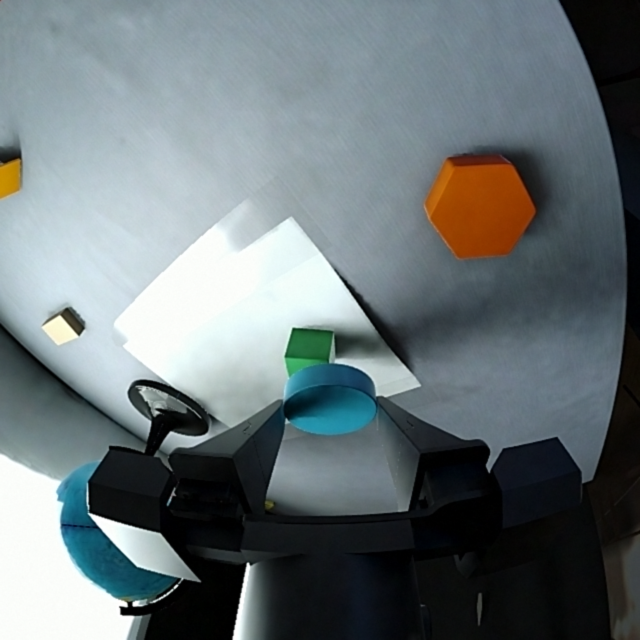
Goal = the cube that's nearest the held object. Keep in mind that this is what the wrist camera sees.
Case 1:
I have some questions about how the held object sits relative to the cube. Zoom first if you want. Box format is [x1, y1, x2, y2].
[270, 290, 420, 440]
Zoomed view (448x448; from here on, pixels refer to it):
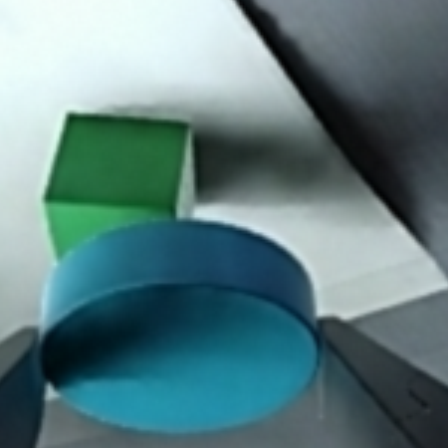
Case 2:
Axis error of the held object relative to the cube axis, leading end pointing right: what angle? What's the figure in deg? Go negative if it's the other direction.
-7
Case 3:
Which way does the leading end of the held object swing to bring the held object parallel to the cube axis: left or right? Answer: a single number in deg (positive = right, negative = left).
7
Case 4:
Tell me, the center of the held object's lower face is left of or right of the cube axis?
Right
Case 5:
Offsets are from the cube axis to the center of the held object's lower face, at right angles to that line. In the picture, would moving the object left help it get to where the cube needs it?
Yes
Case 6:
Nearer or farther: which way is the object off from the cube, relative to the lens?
Nearer
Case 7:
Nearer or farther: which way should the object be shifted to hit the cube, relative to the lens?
Farther
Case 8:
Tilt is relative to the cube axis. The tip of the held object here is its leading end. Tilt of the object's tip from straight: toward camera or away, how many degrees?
Away, 2°
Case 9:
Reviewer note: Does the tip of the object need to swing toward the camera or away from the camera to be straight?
The tip needs to swing 2° toward the camera.
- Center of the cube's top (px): (113, 249)
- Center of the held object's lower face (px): (179, 303)
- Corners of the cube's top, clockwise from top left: (38, 201), (177, 209), (183, 292), (58, 283)
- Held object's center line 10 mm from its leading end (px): (179, 347)
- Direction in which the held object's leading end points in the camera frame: [0.02, -0.66, 0.75]
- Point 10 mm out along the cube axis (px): (105, 289)
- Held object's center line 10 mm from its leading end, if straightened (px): (172, 347)
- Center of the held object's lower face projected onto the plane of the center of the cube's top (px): (187, 249)
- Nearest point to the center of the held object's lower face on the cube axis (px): (102, 302)
